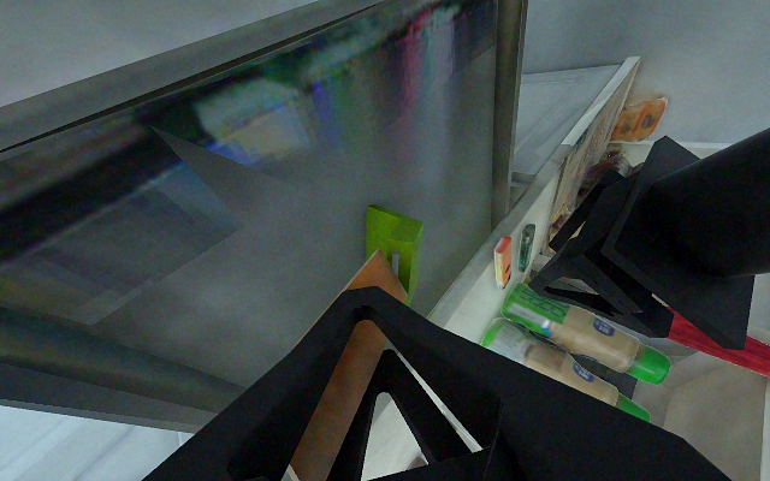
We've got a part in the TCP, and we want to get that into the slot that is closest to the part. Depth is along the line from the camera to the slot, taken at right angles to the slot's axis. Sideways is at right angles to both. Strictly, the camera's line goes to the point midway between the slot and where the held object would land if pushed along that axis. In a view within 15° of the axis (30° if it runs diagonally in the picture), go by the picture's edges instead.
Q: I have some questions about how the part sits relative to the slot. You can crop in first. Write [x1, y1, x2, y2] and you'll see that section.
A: [260, 200, 480, 420]
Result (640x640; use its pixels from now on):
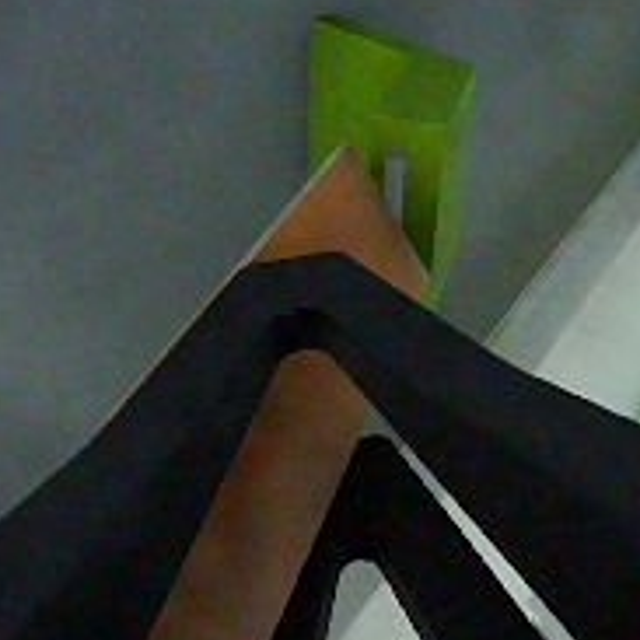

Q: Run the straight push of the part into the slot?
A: Not yet. Roll the part 34 degrees clockwise, as seen from its rear end. Move the part 2.5 mm right and 4.5 mm to the far side. Then slide it straight in.

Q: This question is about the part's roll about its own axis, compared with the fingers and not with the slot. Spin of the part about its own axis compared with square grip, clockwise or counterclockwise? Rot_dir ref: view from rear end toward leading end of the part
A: counterclockwise

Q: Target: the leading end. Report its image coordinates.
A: (385, 212)

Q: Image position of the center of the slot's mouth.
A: (391, 229)

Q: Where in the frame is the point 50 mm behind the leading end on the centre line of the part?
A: (266, 405)

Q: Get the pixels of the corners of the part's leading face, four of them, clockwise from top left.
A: (338, 146), (350, 141), (430, 276), (418, 279)

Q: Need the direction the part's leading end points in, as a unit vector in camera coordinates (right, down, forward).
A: [0.34, -0.39, 0.85]

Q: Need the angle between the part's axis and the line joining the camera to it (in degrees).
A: 37 degrees

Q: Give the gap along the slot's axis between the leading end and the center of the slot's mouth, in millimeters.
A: 2.1 mm

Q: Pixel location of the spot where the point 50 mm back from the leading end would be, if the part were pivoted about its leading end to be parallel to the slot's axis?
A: (277, 413)

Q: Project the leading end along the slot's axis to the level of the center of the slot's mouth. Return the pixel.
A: (388, 206)
